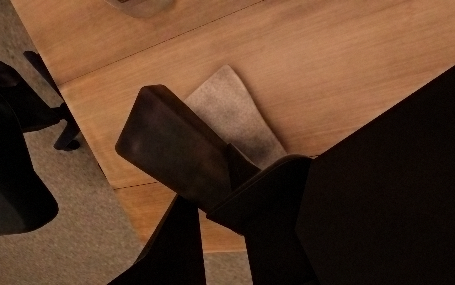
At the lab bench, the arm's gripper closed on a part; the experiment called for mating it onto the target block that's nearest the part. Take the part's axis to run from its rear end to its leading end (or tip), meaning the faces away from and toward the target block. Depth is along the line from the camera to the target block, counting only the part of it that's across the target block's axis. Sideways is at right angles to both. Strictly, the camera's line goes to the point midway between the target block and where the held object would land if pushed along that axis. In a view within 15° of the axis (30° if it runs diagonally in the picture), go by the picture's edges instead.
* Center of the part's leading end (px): [210, 162]
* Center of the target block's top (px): [232, 135]
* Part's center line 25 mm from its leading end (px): [206, 182]
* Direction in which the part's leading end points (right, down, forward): [-0.01, -0.43, 0.90]
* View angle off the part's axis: 34°
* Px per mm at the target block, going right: 1.0
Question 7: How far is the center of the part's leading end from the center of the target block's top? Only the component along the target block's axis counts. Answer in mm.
Can't tell exactly from this far: about 23 to 39 mm. A closer look would help.
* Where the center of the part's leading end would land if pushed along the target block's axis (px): [217, 149]
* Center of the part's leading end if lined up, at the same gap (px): [228, 145]
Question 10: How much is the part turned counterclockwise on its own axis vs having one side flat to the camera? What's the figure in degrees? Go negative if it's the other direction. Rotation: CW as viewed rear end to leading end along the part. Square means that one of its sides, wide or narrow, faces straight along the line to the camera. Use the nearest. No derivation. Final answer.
-34
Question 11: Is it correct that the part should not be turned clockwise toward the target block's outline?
No
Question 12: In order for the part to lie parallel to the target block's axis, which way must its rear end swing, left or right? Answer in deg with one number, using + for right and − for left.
-11
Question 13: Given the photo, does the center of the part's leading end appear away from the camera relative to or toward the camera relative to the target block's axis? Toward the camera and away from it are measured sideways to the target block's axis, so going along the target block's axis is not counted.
Away
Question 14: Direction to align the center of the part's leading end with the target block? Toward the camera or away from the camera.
Toward
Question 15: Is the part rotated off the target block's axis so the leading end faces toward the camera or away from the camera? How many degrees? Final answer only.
Toward, 3°
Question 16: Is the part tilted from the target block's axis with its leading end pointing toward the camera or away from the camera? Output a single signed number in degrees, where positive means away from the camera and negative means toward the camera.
-3
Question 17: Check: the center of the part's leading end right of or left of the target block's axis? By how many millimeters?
Left, 7.4 mm
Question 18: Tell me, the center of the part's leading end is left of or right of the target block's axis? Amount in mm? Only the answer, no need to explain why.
Left, 7.4 mm
